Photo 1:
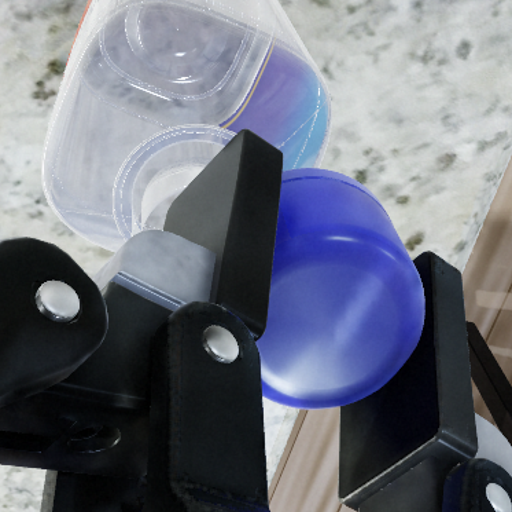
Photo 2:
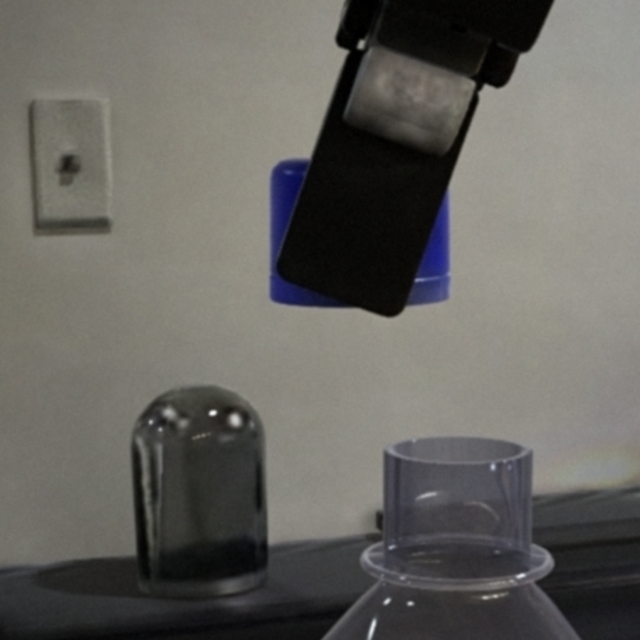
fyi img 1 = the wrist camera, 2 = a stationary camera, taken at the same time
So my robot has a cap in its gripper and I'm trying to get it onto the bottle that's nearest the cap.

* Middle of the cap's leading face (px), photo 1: [302, 254]
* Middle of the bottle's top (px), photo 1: [200, 241]
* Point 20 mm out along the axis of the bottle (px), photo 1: [205, 293]
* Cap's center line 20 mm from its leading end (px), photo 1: [324, 316]
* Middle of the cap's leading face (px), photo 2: [360, 298]
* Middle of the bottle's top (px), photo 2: [457, 449]
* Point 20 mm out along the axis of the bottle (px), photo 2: [458, 331]
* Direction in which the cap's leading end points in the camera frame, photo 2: [0.01, 0.98, 0.20]
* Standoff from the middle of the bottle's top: 25 mm
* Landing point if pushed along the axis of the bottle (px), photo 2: [360, 442]
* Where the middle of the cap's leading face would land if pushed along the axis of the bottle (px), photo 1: [283, 195]
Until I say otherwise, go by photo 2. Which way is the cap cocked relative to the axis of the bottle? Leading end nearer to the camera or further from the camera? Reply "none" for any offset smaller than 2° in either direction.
none
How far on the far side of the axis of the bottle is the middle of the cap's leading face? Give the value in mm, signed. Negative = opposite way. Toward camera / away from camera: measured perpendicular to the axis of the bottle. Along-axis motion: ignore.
+6
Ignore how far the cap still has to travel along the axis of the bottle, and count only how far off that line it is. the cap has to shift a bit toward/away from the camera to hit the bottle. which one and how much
toward, 6 mm
